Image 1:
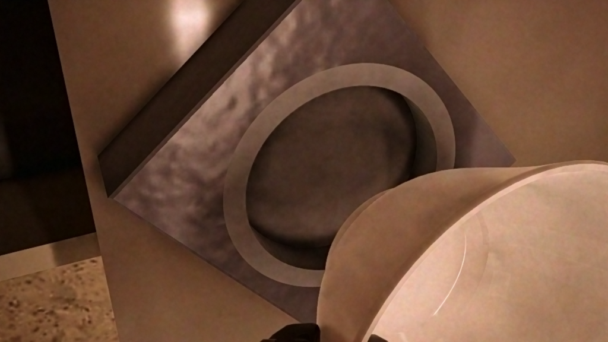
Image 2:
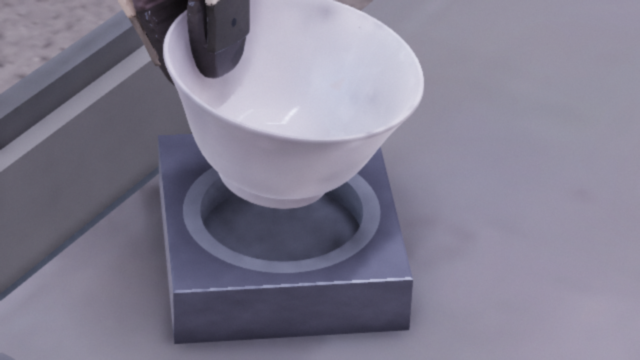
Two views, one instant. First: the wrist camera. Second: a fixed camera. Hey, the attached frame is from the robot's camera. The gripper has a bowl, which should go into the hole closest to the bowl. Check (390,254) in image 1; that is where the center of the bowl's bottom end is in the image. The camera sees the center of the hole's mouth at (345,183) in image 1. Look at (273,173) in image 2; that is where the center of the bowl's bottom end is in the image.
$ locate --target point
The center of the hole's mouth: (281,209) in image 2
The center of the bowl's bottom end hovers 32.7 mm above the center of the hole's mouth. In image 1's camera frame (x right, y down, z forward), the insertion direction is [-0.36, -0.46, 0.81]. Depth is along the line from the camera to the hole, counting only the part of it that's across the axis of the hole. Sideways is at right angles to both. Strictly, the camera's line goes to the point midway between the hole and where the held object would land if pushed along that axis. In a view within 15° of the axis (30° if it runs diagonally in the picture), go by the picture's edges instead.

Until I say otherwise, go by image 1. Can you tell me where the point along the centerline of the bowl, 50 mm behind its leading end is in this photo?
(480,330)
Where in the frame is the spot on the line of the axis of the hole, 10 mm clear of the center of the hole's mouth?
(356,196)
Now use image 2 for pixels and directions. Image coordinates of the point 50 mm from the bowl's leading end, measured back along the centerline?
(289,91)
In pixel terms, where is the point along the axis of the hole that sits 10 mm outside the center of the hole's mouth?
(282,193)
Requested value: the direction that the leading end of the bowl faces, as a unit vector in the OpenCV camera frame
[-0.16, 0.79, 0.59]
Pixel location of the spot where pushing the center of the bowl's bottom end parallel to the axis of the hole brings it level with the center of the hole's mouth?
(272,225)
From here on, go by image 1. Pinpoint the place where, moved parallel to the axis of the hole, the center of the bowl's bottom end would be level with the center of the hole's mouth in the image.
(353,209)
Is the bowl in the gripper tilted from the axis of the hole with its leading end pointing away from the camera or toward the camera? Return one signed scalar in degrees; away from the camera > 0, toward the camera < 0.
0
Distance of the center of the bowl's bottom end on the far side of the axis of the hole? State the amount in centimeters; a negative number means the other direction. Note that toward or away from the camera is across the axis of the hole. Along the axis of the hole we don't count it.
1.31
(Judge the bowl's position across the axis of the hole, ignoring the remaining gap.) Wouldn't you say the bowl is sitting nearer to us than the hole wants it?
No
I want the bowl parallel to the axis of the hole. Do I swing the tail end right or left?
left
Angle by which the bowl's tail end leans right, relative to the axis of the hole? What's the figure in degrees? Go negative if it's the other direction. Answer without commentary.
8
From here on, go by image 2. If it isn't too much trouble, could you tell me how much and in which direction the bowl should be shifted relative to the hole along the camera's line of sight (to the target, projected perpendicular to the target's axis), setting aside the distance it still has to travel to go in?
13.1 mm away from the camera
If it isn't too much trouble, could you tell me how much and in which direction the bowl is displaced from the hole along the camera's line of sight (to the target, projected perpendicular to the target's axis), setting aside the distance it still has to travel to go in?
13.1 mm toward the camera
